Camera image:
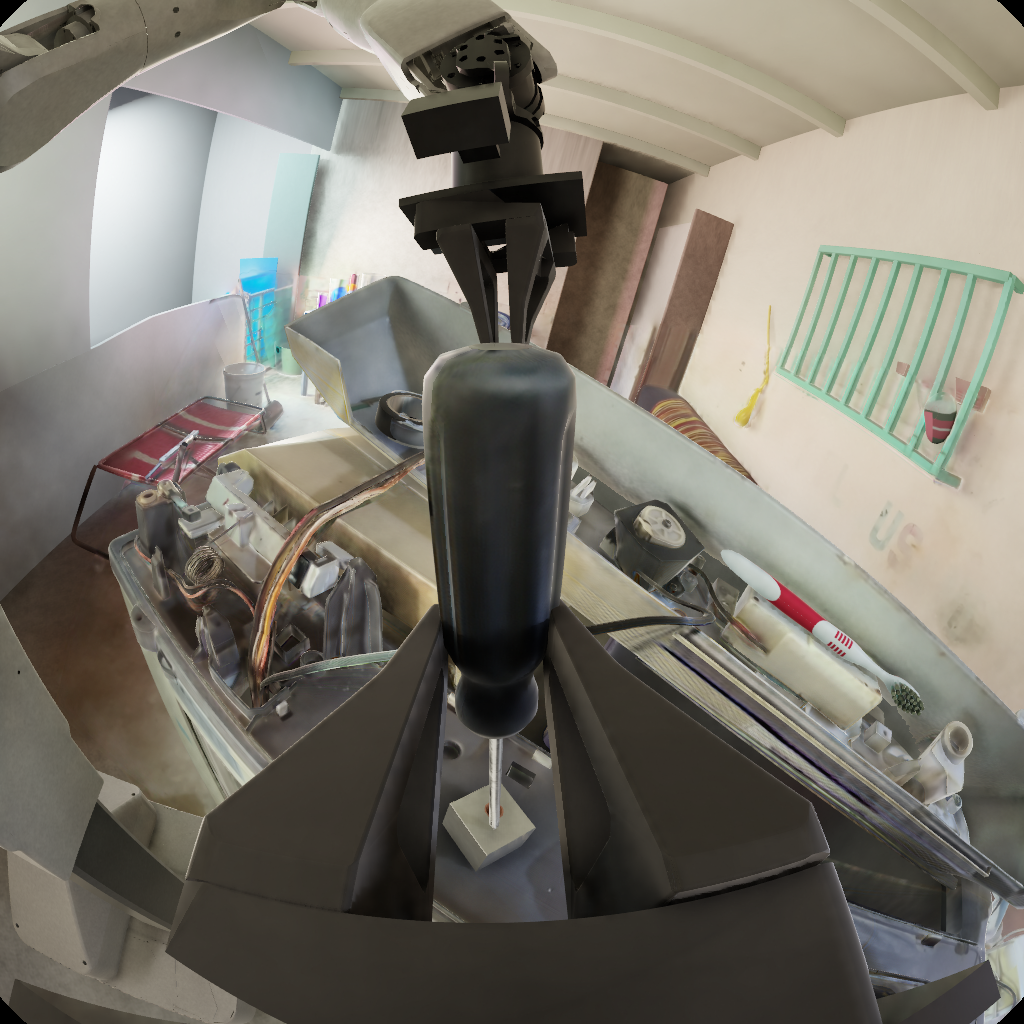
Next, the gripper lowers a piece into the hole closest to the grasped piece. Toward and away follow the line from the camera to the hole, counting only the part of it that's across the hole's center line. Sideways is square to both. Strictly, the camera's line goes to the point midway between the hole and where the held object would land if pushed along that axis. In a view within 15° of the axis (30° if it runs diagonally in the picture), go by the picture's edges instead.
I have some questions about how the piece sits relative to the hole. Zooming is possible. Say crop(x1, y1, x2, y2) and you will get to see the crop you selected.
crop(460, 780, 560, 880)
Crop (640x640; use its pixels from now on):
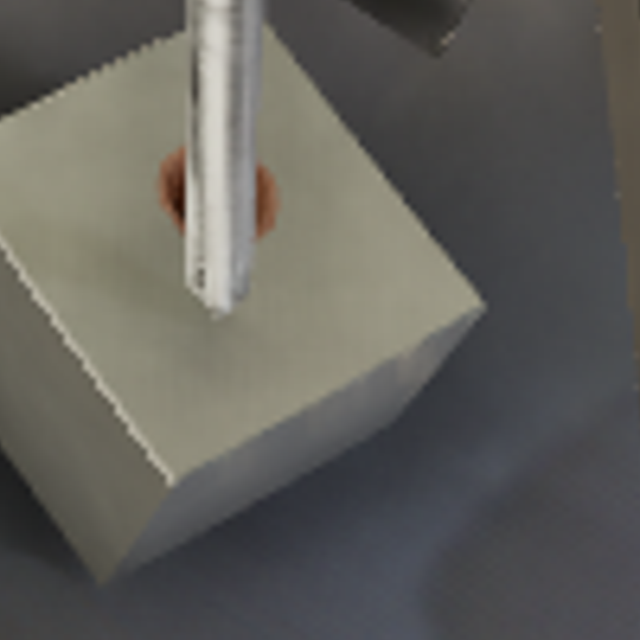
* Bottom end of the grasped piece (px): (219, 311)
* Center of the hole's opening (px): (218, 193)
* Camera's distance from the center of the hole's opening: 21.8 cm
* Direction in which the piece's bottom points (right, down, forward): [-0.02, 0.86, 0.50]
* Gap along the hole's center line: 1 mm
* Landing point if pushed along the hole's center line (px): (216, 315)
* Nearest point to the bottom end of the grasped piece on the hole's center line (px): (220, 189)
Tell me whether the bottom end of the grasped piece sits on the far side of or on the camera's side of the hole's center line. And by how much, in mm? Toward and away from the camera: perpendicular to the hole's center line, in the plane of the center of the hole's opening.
Camera's side, 8 mm
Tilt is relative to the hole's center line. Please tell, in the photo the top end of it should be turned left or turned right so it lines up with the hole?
right
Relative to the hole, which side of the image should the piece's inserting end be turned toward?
Left
